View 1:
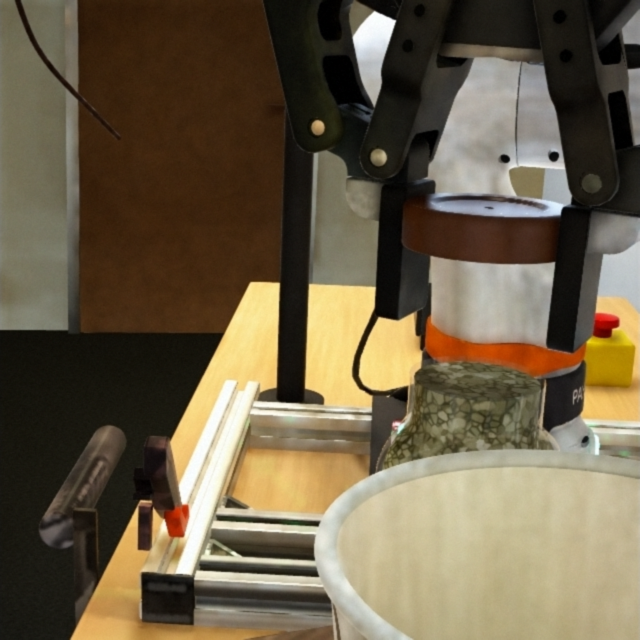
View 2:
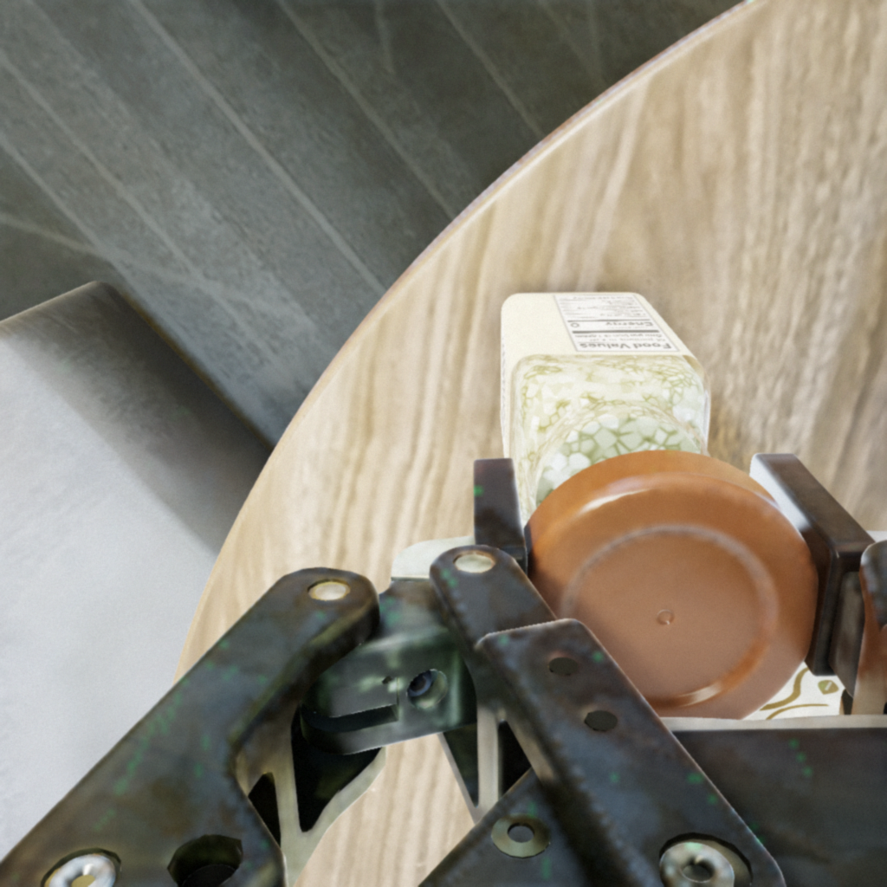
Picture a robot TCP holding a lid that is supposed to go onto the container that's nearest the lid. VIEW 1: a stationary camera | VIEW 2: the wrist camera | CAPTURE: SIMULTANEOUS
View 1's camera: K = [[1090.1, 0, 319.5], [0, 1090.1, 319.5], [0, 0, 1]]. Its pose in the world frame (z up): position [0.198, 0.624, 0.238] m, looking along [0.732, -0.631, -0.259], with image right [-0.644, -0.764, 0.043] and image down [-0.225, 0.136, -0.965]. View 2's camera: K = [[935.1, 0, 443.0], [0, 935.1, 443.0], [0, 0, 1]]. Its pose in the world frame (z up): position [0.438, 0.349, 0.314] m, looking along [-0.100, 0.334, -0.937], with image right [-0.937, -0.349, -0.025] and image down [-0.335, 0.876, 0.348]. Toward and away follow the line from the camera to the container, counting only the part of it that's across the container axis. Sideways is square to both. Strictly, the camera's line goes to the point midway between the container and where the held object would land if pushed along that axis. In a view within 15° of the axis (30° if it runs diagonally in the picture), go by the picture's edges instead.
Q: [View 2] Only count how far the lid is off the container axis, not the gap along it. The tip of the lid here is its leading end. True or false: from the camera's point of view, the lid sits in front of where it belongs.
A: True
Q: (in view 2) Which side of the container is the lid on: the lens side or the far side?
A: the lens side
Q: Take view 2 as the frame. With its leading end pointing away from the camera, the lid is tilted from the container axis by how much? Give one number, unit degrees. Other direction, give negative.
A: 0.9
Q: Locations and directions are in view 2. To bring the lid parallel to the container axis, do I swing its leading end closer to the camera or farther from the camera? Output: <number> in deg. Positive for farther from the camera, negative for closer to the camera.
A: -0.9
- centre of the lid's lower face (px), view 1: [486, 248]
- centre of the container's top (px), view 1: [477, 375]
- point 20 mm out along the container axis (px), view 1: [483, 303]
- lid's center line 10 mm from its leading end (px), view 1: [489, 210]
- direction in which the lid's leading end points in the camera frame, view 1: [-0.04, 0.97, 0.24]
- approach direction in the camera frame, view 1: [-0.04, 0.96, 0.26]
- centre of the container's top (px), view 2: [624, 503]
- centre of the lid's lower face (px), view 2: [652, 581]
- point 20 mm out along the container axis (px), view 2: [642, 550]
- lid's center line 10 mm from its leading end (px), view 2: [664, 614]
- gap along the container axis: 34.7 mm
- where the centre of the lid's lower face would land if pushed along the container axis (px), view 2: [618, 493]
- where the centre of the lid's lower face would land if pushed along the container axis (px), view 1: [475, 372]
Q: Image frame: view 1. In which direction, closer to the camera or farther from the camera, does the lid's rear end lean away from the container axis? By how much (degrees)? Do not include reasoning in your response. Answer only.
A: farther, 0.9 degrees
